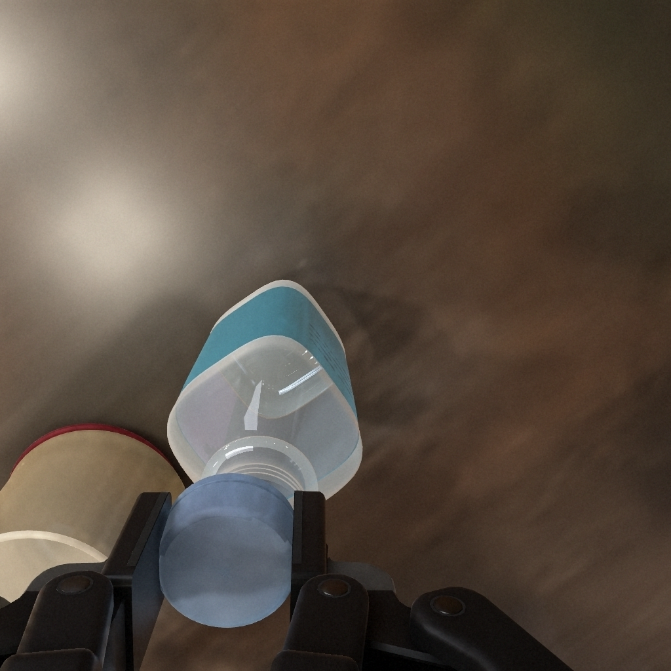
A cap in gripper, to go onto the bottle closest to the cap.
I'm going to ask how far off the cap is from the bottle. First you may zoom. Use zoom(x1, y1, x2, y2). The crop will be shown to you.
zoom(120, 380, 380, 640)
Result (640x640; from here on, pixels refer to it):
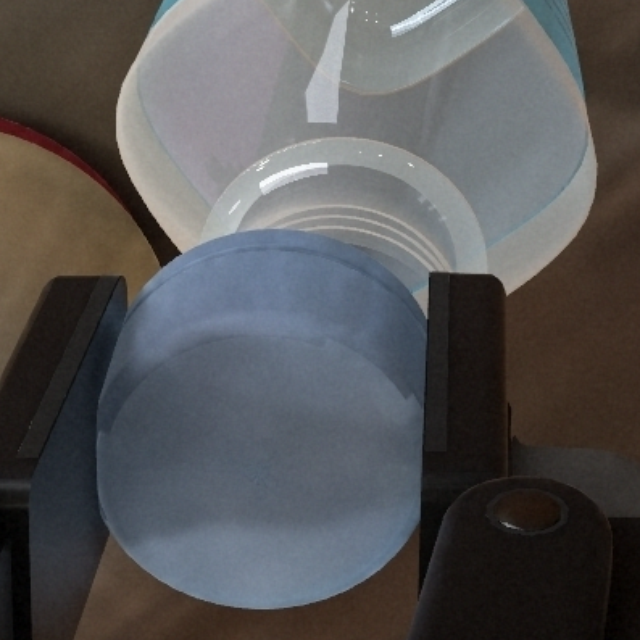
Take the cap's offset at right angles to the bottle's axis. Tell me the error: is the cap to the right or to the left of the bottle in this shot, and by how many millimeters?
To the left, 5 millimeters
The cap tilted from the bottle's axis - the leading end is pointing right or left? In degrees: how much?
1° left
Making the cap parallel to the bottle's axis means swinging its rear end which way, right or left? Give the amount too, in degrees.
1° left
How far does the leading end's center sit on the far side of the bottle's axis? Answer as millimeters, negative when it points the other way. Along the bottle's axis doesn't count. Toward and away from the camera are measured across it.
-3
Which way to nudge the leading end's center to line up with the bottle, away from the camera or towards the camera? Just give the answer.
away
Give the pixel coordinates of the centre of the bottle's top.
(332, 351)
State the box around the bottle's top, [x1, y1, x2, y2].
[199, 231, 463, 466]
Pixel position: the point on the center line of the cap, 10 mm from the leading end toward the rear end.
(267, 433)
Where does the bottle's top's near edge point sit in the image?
(351, 232)
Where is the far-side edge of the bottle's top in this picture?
(313, 465)
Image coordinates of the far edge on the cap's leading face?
(255, 508)
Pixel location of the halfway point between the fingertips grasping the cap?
(277, 369)
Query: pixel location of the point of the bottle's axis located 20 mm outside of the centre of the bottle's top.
(316, 469)
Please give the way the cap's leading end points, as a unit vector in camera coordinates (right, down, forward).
[-0.05, -0.29, 0.96]
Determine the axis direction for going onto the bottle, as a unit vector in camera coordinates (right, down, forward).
[-0.04, -0.27, 0.96]
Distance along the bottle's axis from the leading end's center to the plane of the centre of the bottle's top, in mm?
9 mm
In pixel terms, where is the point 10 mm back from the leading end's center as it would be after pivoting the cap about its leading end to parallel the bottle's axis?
(265, 431)
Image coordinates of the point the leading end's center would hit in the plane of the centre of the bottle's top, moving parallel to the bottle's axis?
(286, 320)
